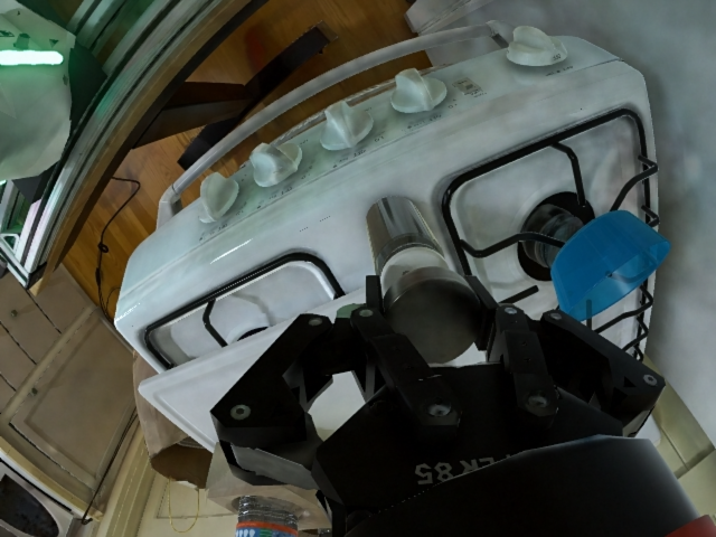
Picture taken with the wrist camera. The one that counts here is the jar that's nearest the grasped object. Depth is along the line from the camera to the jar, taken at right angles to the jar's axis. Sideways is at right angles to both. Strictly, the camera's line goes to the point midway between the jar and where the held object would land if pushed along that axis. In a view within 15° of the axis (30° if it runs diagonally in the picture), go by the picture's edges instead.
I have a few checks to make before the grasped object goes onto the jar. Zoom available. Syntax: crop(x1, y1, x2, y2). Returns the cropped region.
crop(290, 130, 510, 350)
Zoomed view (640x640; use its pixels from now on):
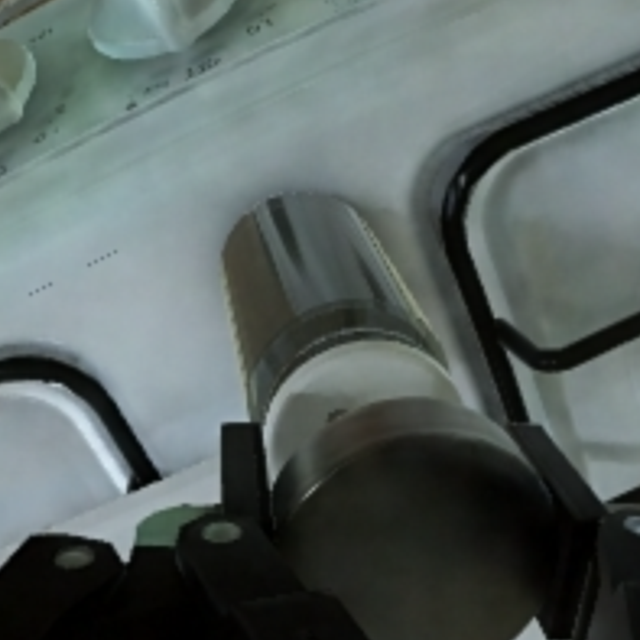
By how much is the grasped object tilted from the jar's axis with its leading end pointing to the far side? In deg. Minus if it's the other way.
8
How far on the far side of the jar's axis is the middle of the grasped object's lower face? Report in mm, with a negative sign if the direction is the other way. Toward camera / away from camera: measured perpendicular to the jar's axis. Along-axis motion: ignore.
-7.7
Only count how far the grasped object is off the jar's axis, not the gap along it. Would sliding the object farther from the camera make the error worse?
No
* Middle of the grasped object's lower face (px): (401, 524)
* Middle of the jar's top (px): (369, 445)
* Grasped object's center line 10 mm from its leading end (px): (413, 557)
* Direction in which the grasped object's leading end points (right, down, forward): [-0.01, -0.38, 0.92]
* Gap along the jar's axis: 34.6 mm
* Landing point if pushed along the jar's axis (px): (359, 413)
